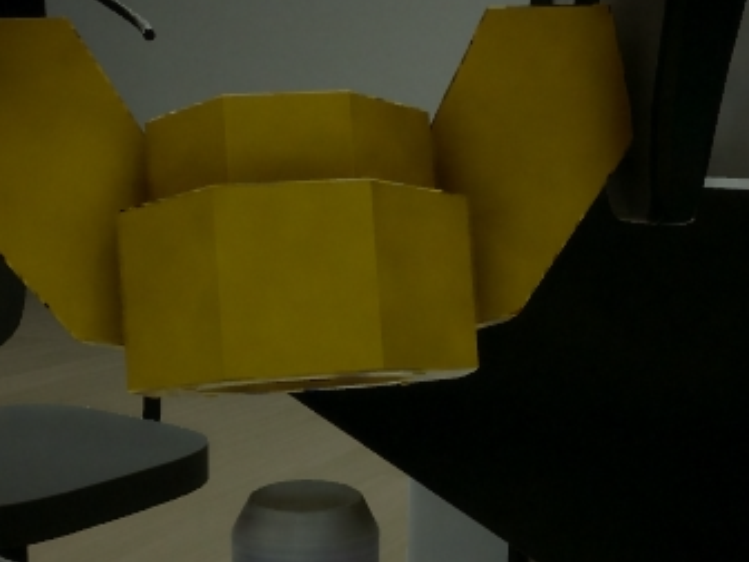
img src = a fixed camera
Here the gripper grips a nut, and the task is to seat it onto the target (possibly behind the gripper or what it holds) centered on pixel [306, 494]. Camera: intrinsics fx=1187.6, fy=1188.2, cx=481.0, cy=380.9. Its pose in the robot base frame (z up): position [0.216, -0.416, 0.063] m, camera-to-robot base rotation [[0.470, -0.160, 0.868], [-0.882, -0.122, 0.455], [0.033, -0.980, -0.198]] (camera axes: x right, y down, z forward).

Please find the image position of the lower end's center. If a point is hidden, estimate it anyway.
(307, 387)

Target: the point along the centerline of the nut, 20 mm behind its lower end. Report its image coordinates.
(295, 196)

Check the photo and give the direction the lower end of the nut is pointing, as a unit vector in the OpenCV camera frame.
[0.07, 1.00, -0.04]

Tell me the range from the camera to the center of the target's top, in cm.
13.0 cm

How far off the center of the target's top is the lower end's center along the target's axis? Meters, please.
0.0124 m

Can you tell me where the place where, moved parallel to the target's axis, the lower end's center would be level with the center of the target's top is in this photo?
(307, 502)

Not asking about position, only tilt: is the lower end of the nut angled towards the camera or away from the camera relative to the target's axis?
towards

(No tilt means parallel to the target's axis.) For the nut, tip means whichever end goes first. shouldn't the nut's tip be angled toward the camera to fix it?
no

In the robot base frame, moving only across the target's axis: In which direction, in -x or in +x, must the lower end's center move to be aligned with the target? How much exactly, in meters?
0.0023 m +x

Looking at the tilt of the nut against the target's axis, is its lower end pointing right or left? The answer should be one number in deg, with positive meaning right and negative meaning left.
4

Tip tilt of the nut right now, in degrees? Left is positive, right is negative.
-4°

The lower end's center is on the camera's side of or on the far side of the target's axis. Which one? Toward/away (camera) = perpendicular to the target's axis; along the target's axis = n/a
camera's side

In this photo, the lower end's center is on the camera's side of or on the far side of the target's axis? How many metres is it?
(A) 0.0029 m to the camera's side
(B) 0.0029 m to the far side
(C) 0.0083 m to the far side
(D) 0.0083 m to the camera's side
A

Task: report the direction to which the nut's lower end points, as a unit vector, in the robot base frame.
[-0.16, -0.20, -0.97]

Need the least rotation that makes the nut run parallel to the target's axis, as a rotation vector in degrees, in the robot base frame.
[12, -9, 0]
